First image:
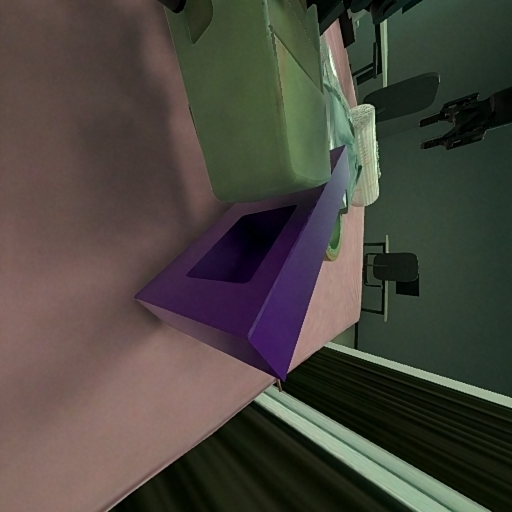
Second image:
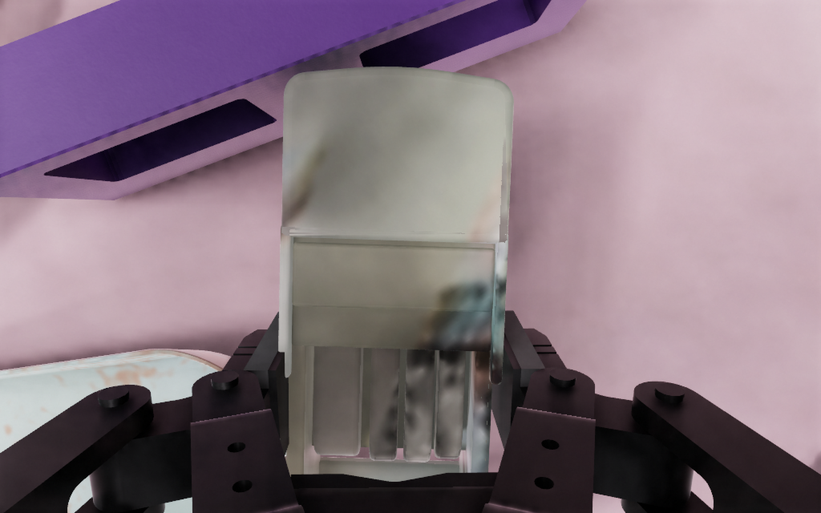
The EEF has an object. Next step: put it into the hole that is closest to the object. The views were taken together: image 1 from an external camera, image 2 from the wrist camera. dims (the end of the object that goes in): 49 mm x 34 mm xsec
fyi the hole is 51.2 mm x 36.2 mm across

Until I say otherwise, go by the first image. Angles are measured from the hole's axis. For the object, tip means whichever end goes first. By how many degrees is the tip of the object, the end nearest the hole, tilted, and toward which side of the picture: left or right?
14° to the left
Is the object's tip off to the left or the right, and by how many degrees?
The left, 14°
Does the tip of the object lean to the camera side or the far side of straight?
It leans to the camera side, by 18°.
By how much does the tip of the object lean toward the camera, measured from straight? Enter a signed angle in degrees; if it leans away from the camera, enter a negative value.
18°
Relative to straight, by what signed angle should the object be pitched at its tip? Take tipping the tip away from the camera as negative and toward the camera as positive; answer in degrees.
-18°
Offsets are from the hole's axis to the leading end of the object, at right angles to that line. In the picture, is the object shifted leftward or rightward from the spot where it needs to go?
It's shifted rightward.
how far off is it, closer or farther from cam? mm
farther, 6 mm
